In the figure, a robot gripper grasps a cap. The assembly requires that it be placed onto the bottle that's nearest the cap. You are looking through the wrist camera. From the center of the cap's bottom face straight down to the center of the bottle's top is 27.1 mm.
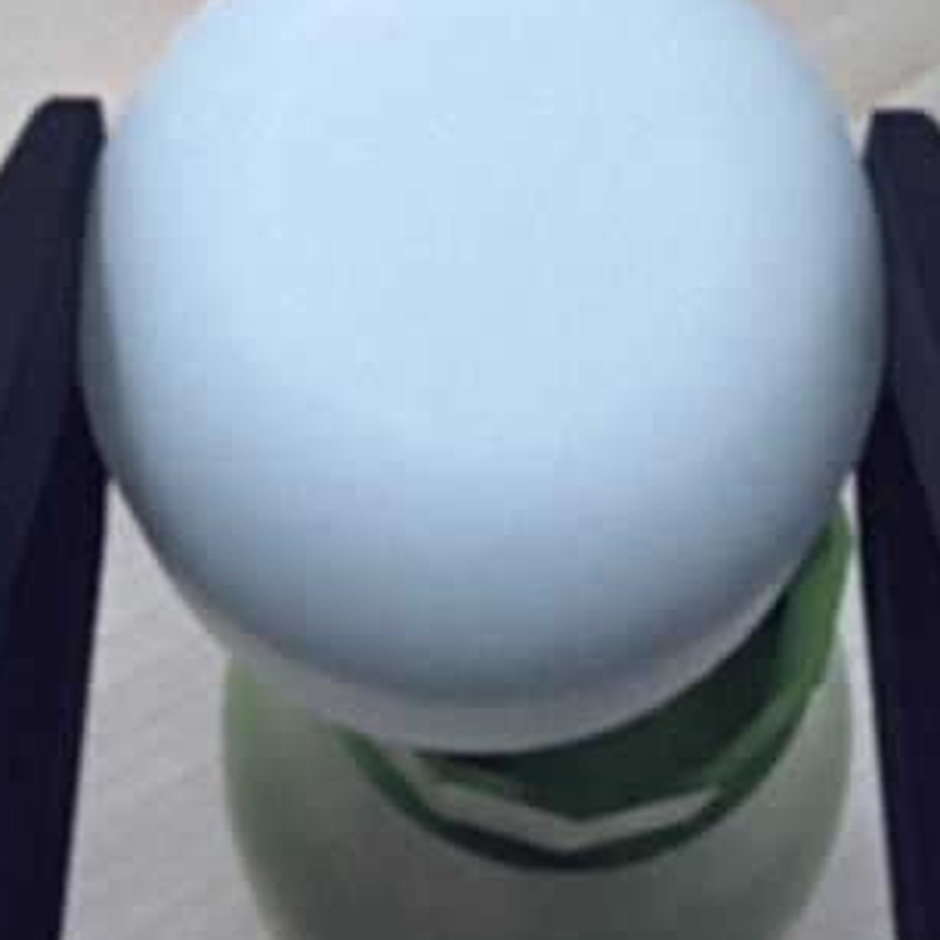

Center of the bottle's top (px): (580, 532)
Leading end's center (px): (476, 374)
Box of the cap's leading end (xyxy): [114, 40, 836, 751]
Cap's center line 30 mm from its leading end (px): (489, 224)
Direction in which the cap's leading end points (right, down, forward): [-0.01, 0.42, 0.91]
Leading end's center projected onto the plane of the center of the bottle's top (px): (468, 470)
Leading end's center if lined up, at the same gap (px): (606, 445)

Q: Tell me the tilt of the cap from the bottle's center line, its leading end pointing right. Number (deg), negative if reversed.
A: 0

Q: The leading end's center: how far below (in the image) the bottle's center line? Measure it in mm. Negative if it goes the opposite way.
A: -4.2

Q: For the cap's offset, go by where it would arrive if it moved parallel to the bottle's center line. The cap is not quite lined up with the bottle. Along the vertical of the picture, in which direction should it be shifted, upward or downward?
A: Downward

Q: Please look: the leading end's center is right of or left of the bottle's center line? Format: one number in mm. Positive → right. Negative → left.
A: -7.7
